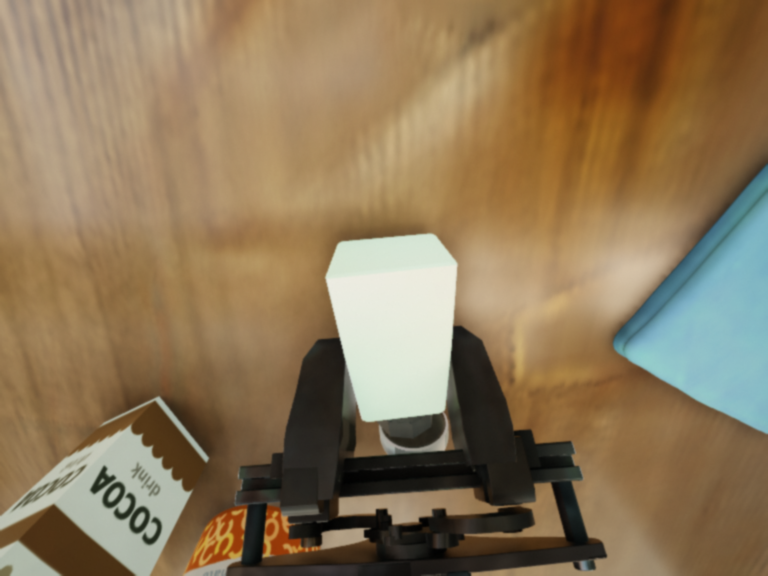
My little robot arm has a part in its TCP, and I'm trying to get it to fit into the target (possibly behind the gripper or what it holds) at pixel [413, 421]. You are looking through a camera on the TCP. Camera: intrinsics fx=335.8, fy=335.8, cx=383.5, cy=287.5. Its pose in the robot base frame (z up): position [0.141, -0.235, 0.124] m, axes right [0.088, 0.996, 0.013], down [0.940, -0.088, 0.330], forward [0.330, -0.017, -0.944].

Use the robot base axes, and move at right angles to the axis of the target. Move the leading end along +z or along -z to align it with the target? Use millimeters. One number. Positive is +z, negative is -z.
-0.3
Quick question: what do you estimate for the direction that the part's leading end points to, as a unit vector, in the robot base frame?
[1.00, 0.00, -0.07]
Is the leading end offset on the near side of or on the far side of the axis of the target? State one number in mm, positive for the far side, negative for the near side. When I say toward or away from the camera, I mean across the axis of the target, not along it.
-0.4
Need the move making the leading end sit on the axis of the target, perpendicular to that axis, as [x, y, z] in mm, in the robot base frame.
[0.0, 3.0, -0.3]
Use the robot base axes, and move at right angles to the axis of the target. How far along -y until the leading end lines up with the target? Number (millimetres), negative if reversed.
-3.0
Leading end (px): (405, 416)
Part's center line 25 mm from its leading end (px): (401, 363)
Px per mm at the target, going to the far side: 1.9
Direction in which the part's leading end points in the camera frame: [0.09, 0.91, 0.40]
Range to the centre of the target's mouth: 14.4 cm
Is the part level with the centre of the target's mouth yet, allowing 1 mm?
No
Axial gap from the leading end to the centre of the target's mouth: 3.4 mm
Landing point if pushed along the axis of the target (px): (405, 422)
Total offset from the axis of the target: 3.0 mm
